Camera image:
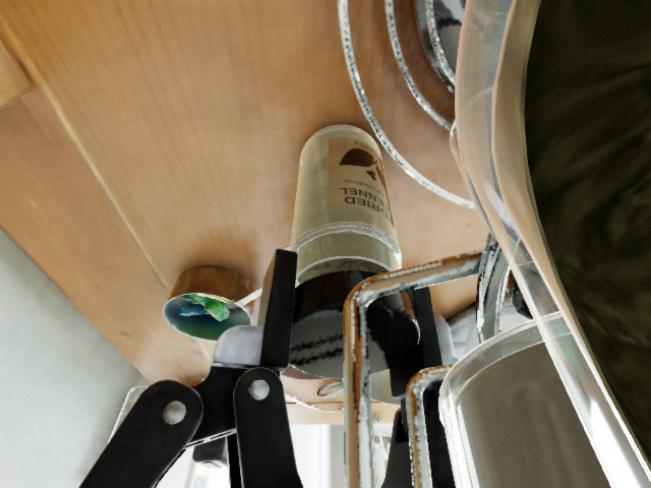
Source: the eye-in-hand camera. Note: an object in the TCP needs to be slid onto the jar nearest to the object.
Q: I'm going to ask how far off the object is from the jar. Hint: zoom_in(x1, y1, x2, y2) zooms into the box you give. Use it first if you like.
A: zoom_in(220, 200, 440, 420)
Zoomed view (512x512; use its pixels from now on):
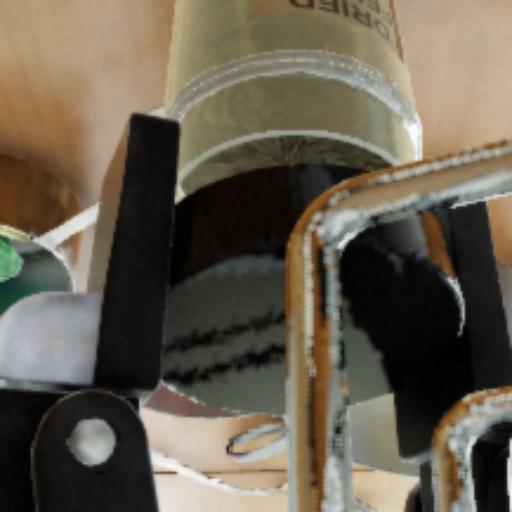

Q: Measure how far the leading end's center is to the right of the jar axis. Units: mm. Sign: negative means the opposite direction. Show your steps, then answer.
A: Leading end at (292, 265), jar at (292, 218)
Gap along the axis ≈ 8.3 mm
Pushed straight on, it lands at (290, 219)
Its miss has a component of 1.7 px to the left
Scale that way ≈ 6.47 px/mm
Offset = 1.7 / 6.47 = 0.3 mm
Answer: -0.3

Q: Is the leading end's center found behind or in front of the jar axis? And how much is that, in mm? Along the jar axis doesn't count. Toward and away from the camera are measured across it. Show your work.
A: Leading end at (292, 265), jar at (292, 218)
Gap along the axis ≈ 8.3 mm
Pushed straight on, it lands at (290, 219)
Its miss has a component of 1.1 px away from the viewer
Scale that way ≈ 3.94 px/mm
Offset = 1.1 / 3.94 = 0.3 mm
Answer: behind, 0.3 mm

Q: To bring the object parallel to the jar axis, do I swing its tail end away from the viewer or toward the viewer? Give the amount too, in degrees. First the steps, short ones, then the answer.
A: If it were straight, the object would be seen about 56° from end-on
It's seen about 55° from end-on
Its tail end leans 56 - 55 = 1° toward the viewer, so its leading end points away from the viewer
Answer: away, 1 deg

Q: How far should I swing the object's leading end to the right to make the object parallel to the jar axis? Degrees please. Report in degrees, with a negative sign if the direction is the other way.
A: 4

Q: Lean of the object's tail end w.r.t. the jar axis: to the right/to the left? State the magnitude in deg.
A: right, 4 deg

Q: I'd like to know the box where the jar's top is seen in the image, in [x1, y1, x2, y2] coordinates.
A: [161, 128, 423, 289]

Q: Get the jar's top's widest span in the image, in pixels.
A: 263 px

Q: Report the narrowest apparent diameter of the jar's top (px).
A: 160 px

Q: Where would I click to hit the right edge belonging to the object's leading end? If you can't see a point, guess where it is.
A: (444, 253)

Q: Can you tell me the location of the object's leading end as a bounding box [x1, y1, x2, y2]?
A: [138, 161, 445, 345]

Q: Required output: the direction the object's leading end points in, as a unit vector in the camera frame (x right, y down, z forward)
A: [-0.05, -0.69, 0.73]

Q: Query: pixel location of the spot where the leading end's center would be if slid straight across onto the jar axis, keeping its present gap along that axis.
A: (294, 264)
